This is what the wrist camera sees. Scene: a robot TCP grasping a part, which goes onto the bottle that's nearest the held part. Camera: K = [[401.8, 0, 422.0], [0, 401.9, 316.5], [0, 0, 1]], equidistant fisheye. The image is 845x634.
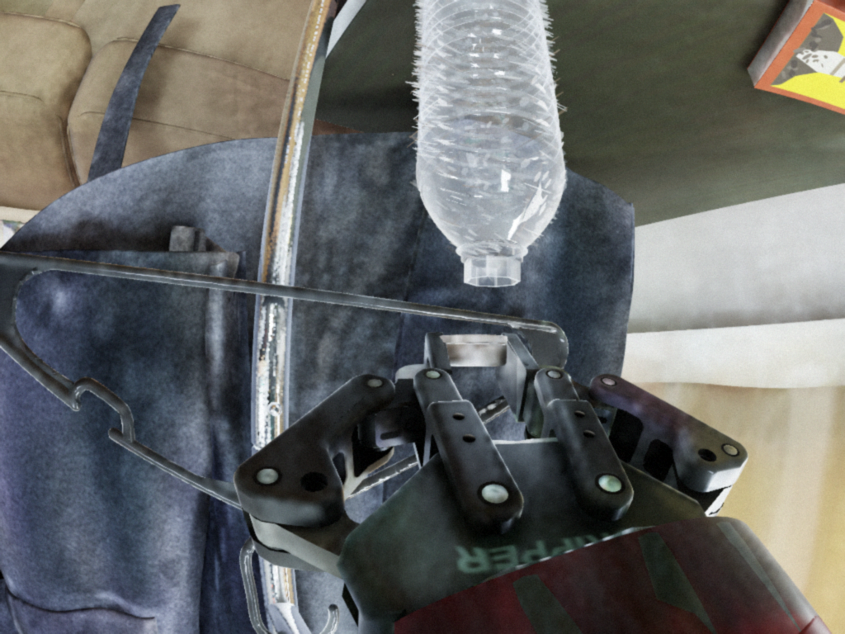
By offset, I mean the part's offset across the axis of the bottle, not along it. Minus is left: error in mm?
-7.5 mm
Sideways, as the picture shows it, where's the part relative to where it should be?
Too far left
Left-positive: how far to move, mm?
-7.5 mm
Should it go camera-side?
Yes.
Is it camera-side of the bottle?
No.
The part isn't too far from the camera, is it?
Yes, it is.
